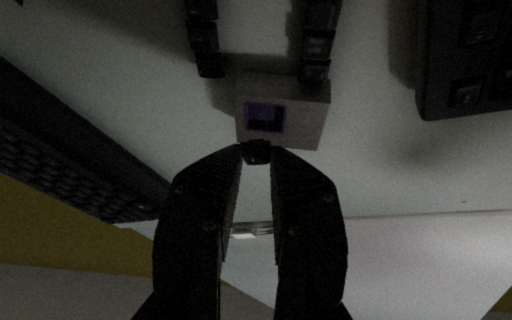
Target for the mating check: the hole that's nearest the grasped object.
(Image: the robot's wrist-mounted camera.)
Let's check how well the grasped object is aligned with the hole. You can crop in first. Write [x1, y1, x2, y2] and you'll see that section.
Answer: [220, 80, 320, 180]
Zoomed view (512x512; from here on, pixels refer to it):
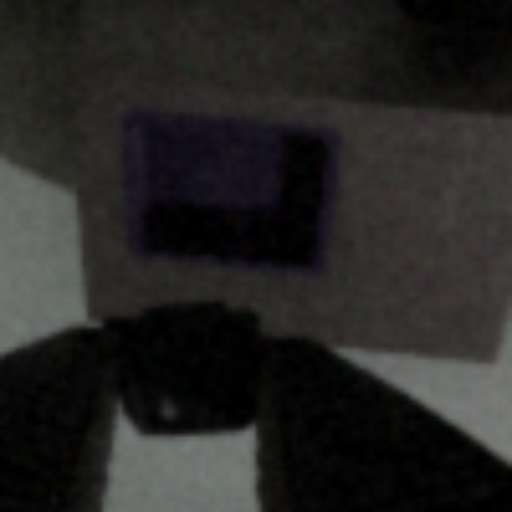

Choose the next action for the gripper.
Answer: Tilt the grasped object's back end 6° to the left and 5° further from the camera, pivoting on its leading end. Roll it 8° clockwise, as seen from its back end. Then slide it straight in.

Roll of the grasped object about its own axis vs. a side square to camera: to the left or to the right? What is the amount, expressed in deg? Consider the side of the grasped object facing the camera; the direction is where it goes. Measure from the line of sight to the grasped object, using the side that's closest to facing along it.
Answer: Left, 9°

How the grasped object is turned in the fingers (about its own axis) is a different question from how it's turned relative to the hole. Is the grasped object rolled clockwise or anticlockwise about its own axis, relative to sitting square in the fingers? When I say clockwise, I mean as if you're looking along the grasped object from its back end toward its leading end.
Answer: Anticlockwise
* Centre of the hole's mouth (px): (228, 197)
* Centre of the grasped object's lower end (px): (190, 332)
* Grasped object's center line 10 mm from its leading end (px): (187, 395)
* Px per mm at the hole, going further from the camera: 5.5
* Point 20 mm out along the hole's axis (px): (208, 316)
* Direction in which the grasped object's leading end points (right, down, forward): [0.03, -0.77, 0.64]
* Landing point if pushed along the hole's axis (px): (213, 199)
